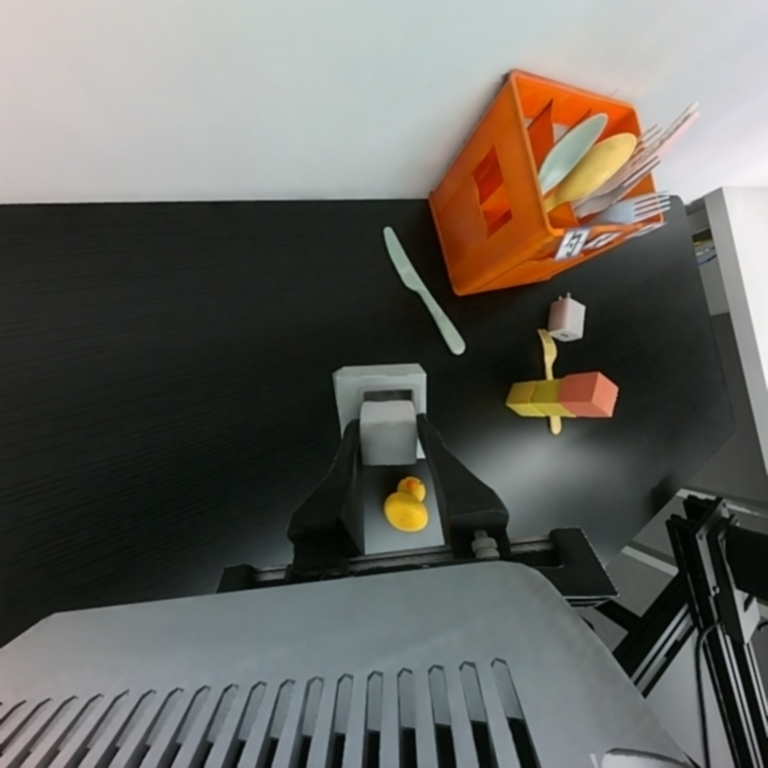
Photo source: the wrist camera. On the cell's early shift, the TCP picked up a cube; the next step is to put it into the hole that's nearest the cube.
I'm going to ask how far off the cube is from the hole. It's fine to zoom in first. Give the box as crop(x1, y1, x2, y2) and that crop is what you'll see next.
crop(340, 360, 450, 470)
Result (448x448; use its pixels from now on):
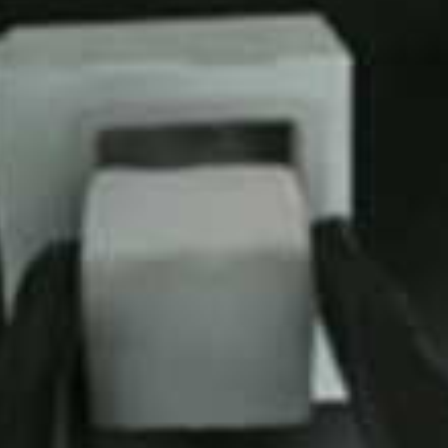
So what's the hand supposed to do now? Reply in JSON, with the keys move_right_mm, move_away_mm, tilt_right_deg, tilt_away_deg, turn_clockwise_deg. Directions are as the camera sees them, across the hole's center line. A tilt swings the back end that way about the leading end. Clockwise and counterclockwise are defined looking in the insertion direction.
{"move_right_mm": 1.4, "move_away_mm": -3.2, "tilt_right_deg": 0, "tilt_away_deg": -5, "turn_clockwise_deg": -1}
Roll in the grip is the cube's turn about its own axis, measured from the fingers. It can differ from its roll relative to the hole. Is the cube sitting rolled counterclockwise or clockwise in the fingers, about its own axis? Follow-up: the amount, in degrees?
7° clockwise
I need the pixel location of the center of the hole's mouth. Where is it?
(198, 220)
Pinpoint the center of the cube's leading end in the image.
(191, 250)
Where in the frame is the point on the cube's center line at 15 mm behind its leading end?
(193, 298)
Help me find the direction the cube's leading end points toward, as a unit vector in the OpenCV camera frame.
[-0.01, -0.35, 0.94]
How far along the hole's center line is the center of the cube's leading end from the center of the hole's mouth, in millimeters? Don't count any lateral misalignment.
4.9 mm
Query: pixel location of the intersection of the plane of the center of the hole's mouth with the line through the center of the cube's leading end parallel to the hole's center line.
(191, 238)
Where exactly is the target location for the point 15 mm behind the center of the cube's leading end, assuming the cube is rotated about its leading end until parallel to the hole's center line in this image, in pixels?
(193, 291)
